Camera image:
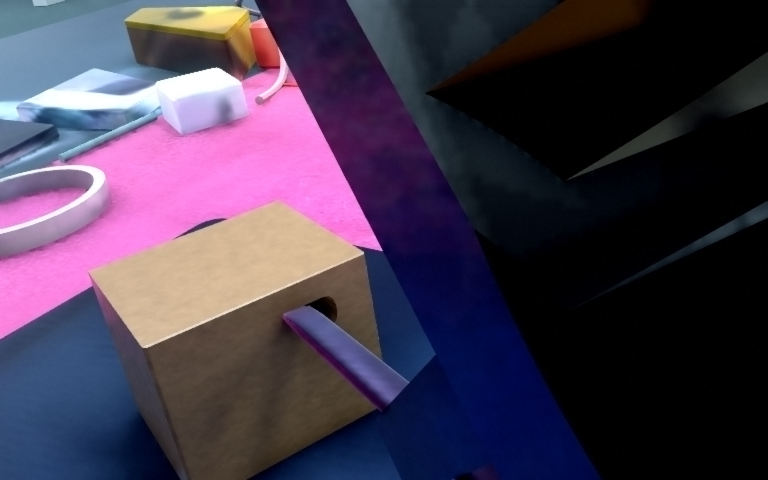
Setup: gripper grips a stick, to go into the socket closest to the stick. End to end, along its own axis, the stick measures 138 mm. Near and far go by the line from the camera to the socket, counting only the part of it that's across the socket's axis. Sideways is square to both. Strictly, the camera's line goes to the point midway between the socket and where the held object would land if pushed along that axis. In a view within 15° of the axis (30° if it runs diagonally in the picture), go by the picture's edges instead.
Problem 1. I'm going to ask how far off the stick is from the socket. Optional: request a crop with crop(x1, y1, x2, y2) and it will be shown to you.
crop(220, 220, 390, 390)
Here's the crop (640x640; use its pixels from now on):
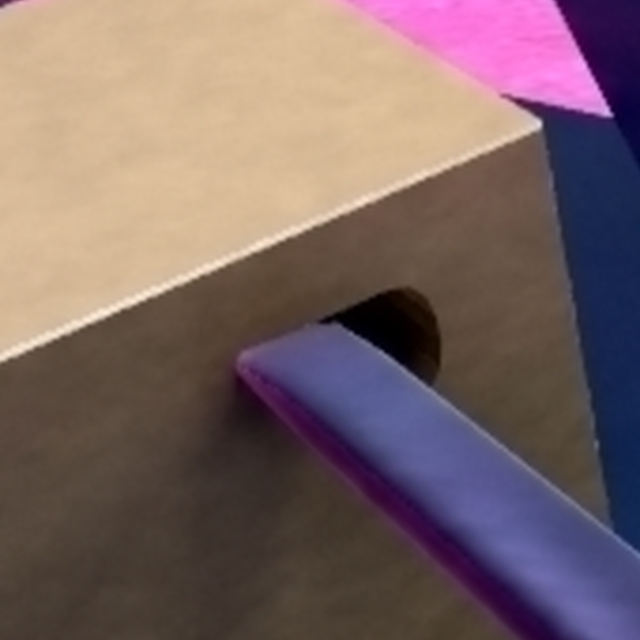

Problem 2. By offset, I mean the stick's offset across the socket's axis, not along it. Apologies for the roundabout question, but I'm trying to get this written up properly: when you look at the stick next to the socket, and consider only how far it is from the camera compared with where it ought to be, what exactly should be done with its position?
Move it farther from the camera

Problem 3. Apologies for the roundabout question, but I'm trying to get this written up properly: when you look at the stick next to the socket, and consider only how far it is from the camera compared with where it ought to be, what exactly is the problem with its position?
It's too close to the camera

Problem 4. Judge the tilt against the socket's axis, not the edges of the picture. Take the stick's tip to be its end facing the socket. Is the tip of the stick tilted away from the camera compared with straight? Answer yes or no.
yes

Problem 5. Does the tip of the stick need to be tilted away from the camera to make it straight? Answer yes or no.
no

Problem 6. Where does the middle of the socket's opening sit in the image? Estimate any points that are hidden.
[361, 365]

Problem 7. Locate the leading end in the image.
[281, 342]

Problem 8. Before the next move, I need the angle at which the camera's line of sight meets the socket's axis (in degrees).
38

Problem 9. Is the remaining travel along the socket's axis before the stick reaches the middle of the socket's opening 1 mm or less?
Yes

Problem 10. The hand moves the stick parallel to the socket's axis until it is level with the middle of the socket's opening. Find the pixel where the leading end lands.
[278, 339]
